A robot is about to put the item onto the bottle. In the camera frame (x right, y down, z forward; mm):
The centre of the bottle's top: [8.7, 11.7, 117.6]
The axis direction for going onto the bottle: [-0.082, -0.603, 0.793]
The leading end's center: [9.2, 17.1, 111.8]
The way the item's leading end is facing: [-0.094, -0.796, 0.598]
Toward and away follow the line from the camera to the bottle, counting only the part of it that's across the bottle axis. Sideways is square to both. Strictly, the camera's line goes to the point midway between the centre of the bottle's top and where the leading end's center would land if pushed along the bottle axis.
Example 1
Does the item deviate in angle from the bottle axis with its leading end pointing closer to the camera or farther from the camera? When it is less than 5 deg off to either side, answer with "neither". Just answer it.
closer
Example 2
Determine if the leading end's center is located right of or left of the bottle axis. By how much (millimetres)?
0 mm
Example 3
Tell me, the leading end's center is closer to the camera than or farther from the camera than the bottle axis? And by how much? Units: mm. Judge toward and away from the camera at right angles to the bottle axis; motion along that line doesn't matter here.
1 mm farther
